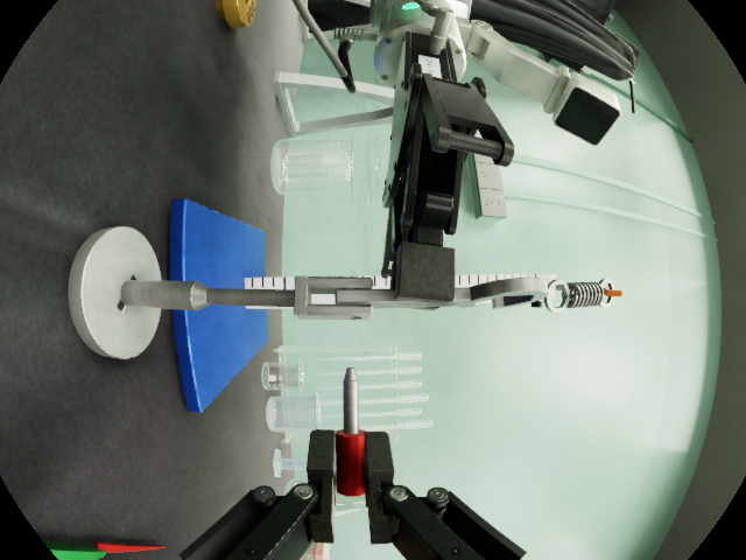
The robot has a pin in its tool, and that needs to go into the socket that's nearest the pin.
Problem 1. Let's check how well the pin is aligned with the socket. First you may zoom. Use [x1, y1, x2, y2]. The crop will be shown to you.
[240, 270, 450, 480]
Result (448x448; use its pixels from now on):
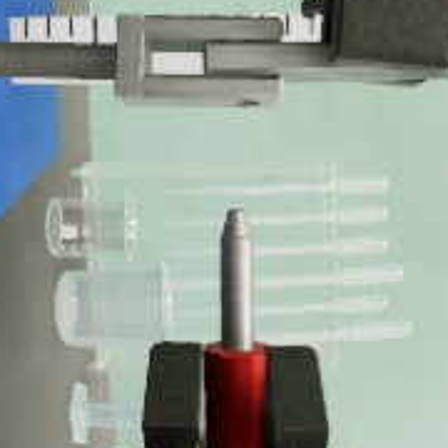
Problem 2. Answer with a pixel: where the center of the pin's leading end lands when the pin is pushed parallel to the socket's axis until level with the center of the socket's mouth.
x=236, y=99
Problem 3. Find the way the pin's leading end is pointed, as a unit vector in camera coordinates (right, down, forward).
[0.00, -0.97, 0.25]
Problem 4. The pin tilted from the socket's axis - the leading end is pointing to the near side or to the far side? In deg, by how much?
Near side, 1.1°
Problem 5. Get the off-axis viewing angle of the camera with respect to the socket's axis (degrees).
81.7°
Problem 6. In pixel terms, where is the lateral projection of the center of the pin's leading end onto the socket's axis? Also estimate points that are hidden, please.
x=238, y=208
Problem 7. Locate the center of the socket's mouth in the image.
x=238, y=102
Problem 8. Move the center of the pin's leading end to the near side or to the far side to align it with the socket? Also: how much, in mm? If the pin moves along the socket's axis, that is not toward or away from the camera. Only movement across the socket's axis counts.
Hard to tell from this view: somewhere between 1.0 mm to the far side and 13.0 mm to the far side. I'd look again from closer, or from another side.
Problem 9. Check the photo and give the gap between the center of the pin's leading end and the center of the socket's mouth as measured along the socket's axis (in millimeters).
16.9 mm
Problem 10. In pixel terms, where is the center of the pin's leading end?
x=236, y=209
